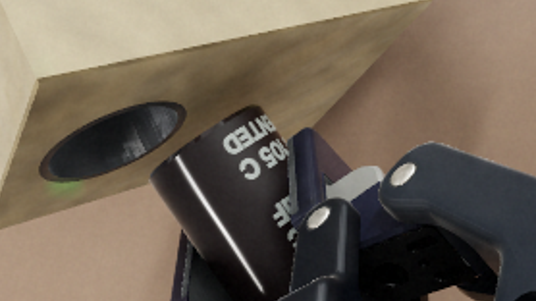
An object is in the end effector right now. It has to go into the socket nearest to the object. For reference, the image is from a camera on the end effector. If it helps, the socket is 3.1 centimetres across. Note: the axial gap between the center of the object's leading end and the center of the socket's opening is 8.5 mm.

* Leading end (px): [202, 140]
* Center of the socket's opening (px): [114, 143]
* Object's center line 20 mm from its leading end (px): [253, 213]
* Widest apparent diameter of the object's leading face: 135 px
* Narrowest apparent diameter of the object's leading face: 13 px
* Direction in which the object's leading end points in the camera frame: [-0.57, -0.82, -0.03]
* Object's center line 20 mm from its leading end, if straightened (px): [241, 218]
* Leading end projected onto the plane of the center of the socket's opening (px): [186, 108]

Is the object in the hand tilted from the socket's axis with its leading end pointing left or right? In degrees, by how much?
9° left

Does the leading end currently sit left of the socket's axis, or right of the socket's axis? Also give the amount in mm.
18 mm right

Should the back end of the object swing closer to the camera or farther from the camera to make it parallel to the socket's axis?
Closer

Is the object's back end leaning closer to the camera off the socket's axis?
No

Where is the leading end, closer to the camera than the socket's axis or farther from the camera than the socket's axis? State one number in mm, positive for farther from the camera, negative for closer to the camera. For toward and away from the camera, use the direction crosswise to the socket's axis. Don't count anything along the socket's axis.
-1

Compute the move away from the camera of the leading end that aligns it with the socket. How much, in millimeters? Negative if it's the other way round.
+1
